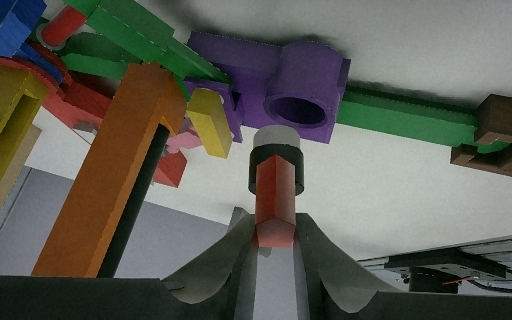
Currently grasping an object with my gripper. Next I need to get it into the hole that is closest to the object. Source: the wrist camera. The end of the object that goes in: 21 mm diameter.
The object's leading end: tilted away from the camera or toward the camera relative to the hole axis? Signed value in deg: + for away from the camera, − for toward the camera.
+5
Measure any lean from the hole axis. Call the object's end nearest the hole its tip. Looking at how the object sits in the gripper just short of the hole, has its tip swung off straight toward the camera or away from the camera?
Its tip has swung 5° away from the camera.
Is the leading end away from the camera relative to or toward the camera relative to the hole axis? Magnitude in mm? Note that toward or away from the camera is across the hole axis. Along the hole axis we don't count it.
0.7 mm away
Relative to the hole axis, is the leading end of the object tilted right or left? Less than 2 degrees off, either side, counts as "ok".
left
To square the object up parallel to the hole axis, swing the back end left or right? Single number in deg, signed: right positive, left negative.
-13
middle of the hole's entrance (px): (298, 113)
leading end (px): (276, 134)
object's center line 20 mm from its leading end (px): (276, 175)
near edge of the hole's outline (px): (302, 99)
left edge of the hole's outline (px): (270, 106)
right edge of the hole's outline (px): (326, 121)
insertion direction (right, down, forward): [0.27, -0.90, 0.33]
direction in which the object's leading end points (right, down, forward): [0.04, -0.91, 0.42]
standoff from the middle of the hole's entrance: 12.7 mm
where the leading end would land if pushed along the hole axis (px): (283, 110)
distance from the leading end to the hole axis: 7.0 mm
